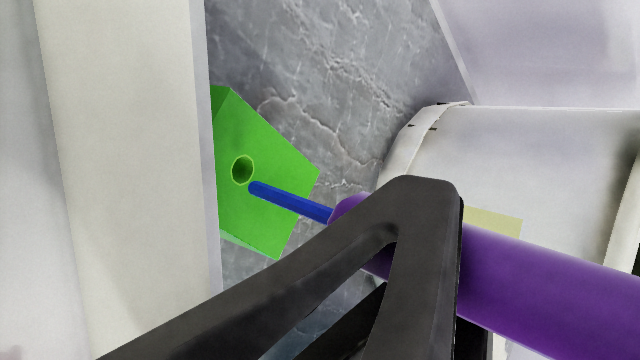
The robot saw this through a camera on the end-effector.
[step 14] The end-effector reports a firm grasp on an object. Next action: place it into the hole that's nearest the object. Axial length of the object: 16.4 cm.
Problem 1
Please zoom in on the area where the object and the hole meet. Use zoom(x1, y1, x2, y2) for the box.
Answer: zoom(180, 90, 350, 260)
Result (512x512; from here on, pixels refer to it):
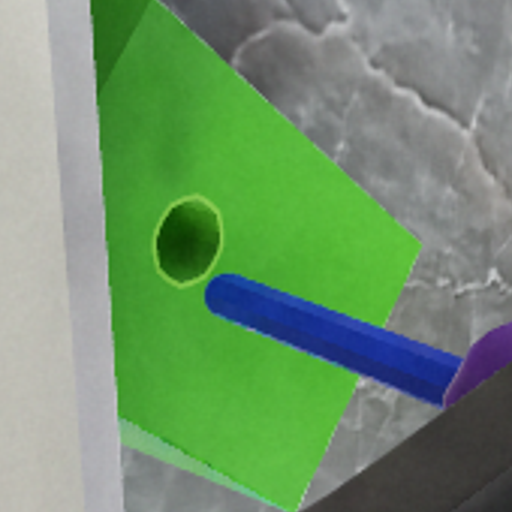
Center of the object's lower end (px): (214, 290)
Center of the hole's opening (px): (188, 241)
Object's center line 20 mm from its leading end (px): (326, 334)
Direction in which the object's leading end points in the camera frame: [-0.66, -0.21, 0.72]
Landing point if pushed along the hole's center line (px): (151, 272)
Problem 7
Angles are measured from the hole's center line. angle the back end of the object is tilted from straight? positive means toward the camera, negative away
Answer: +8°
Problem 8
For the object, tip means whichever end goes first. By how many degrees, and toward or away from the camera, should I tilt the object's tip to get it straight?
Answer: 8 degrees, toward the camera.
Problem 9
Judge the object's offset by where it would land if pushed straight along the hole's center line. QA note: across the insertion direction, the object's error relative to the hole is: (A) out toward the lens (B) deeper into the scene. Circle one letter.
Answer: A
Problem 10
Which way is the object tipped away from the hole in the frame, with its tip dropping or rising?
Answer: rising
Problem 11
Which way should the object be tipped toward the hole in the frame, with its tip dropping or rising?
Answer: dropping
